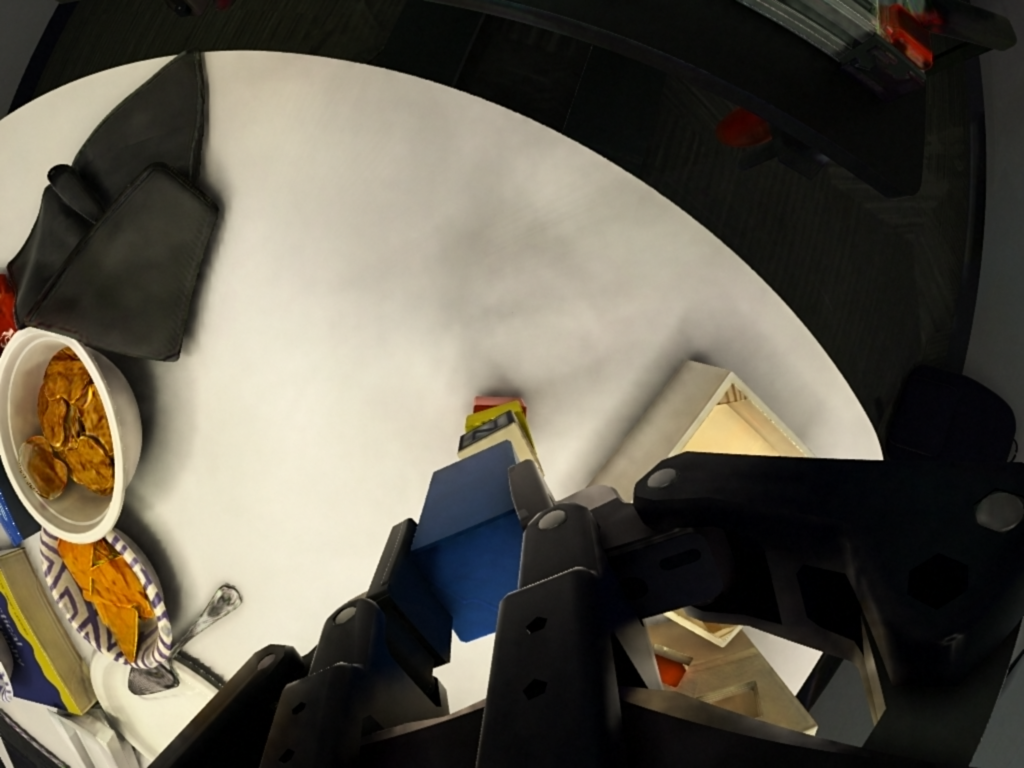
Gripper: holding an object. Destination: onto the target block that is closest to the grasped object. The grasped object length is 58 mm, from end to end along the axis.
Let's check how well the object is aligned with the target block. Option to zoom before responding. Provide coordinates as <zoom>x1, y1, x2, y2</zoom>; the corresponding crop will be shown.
<zoom>320, 350, 610, 640</zoom>
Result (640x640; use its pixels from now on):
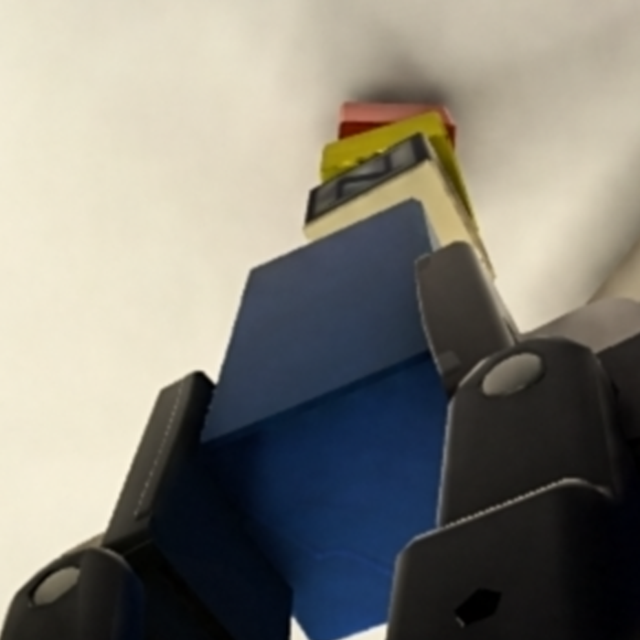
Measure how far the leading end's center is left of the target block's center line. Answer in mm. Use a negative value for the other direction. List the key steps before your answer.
Leading end at [369, 314], target block at [400, 255]
Gap along the axis ≈ 47.3 mm
Pushed straight on, it lands at [366, 227]
Its miss has a component of 31.5 px left
Scale that way ≈ 5.05 px/mm
Offset = 31.5 / 5.05 = 6.2 mm
Final answer: 6.2
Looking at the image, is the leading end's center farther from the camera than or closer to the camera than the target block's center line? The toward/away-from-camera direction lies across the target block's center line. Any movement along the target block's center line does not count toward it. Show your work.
Leading end at [369, 314], target block at [400, 255]
Gap along the axis ≈ 47.3 mm
Pushed straight on, it lands at [366, 227]
Its miss has a component of 31.1 px closer to the camera
Scale that way ≈ 4.81 px/mm
Offset = 31.1 / 4.81 = 6.5 mm
Final answer: Closer
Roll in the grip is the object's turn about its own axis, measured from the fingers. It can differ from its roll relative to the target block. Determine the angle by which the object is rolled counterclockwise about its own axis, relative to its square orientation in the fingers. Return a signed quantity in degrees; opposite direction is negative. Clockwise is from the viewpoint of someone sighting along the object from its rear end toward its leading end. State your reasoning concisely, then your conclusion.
Across its leading end, its midline runs from [284, 350] to [456, 275]
Square in the fingers, that would run from [287, 355] to [453, 270]
So it's rolled about 4° clockwise
Final answer: -4
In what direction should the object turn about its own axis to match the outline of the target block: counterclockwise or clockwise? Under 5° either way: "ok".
ok
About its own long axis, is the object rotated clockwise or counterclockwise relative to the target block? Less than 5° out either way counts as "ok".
ok
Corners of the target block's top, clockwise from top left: [298, 226], [431, 157], [500, 282], [370, 349]
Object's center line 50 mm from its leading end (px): [375, 474]
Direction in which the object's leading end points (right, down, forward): [-0.06, -0.14, 0.99]
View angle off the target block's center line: 18°
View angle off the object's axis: 21°
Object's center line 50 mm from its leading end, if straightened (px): [376, 474]
